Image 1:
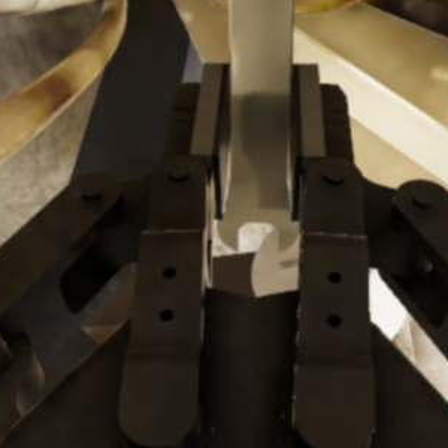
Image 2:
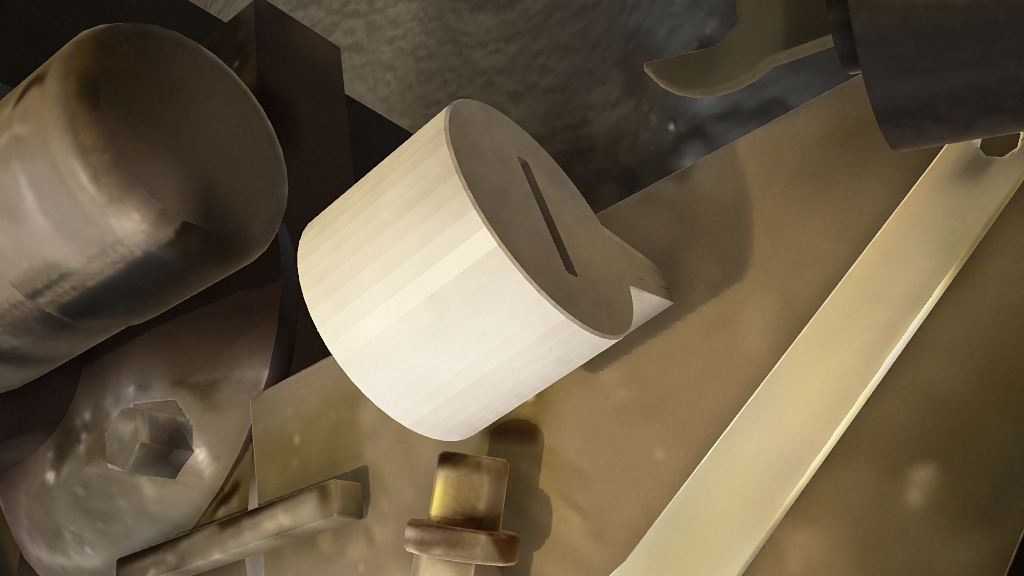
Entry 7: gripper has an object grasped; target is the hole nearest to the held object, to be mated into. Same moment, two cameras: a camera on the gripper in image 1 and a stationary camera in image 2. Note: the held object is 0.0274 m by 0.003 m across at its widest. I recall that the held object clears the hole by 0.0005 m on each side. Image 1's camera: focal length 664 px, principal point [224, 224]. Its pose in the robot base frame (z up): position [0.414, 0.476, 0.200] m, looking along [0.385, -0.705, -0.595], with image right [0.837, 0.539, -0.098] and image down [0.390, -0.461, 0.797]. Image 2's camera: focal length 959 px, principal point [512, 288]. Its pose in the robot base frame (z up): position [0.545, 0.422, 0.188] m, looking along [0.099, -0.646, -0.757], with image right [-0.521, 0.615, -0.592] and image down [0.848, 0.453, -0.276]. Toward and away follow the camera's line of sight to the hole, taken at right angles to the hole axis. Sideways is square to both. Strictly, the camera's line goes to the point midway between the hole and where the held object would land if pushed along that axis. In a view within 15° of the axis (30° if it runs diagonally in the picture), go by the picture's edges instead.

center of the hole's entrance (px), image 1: [311, 258]
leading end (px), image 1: [258, 249]
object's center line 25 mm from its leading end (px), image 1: [258, 198]
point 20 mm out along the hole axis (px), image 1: [289, 229]
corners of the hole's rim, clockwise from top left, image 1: [278, 262], [345, 245], [346, 254], [278, 270]
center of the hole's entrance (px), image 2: [546, 214]
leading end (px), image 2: [647, 28]
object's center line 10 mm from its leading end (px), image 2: [707, 13]
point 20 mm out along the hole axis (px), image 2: [632, 150]
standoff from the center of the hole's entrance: 36.3 mm
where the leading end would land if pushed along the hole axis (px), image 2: [479, 163]
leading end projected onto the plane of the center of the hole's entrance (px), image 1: [301, 301]
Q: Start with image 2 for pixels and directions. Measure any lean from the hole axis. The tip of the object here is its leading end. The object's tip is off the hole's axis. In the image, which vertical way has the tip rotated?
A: Up
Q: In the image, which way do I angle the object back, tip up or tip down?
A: Tip down
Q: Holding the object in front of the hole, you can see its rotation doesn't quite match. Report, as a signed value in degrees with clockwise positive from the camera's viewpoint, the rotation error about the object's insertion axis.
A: -2 degrees
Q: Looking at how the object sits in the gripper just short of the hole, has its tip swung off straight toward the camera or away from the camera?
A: Its tip has swung 14° away from the camera.
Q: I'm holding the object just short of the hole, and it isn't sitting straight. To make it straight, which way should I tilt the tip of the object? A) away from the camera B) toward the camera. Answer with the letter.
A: B
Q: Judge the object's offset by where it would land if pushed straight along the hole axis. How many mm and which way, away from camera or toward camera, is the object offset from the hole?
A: 12.2 mm toward the camera.
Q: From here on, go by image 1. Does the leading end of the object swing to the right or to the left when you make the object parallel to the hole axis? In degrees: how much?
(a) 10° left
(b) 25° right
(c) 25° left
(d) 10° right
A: b
